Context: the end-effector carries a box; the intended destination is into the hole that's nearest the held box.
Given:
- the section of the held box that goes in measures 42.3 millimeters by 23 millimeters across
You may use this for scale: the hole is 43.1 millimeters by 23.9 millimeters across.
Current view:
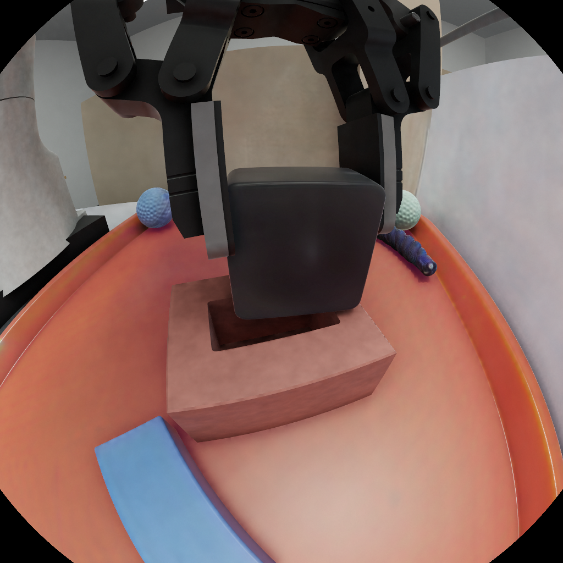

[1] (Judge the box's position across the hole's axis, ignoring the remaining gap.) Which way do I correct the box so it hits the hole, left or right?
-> left

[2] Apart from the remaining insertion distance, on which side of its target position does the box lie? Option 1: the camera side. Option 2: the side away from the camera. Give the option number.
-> 2

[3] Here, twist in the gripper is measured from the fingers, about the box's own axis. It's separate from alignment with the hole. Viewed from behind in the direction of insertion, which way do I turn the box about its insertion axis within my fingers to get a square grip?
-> Anticlockwise

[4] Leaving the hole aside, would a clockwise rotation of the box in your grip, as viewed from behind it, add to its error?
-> Yes

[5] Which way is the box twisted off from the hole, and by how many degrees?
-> Clockwise, 8°

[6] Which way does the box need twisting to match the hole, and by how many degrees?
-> Counterclockwise, 8°
